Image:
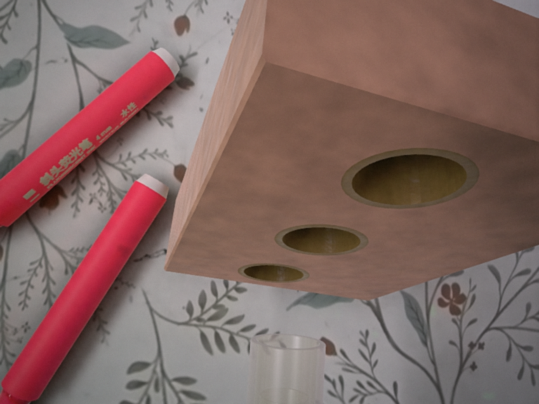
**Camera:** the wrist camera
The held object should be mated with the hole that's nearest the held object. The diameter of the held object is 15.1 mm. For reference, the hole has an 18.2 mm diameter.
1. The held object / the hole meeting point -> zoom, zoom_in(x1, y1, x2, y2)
zoom_in(110, 94, 420, 404)
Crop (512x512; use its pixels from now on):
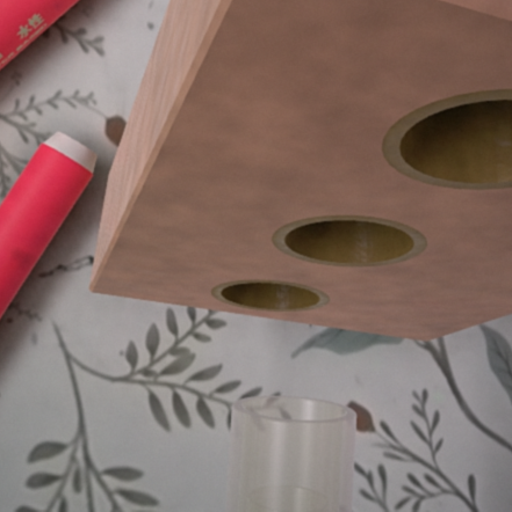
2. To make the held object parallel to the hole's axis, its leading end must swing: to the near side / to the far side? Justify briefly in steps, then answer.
If it were straight, the held object would be seen about 83° from end-on
It's seen about 101° from end-on
Its back end leans 101 - 83 = 18° to the far side, so its leading end points to the near side
=> Far side
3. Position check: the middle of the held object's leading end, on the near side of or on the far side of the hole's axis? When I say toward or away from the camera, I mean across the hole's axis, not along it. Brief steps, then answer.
Leading end at (294, 407), hole at (348, 243)
Gap along the axis ≈ 23.6 mm
Pushed straight in, it lands at (302, 227)
Its miss has a component of 14.6 px to the near side
Scale that way ≈ 2.46 px/mm
Offset = 14.6 / 2.46 = 5.9 mm
=> Near side
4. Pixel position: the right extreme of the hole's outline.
(413, 246)
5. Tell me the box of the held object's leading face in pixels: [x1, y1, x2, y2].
[232, 395, 356, 422]
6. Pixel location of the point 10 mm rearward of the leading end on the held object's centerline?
(289, 493)
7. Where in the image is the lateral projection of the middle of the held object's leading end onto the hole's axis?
(345, 416)
